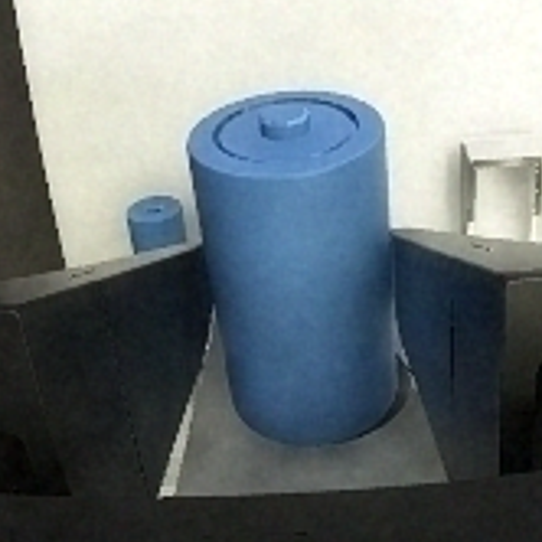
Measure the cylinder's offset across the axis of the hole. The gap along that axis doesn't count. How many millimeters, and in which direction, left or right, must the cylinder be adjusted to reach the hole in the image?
2 mm, right
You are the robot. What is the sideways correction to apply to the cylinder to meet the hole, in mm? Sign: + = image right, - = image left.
+2 mm
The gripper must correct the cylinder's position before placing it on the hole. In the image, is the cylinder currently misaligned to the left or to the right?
To the left
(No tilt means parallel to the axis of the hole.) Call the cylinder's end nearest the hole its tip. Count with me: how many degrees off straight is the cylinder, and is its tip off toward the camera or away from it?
4 degrees, away from the camera.
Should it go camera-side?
No.
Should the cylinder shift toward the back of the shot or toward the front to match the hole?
Toward the back
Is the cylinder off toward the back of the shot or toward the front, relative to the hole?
Toward the front
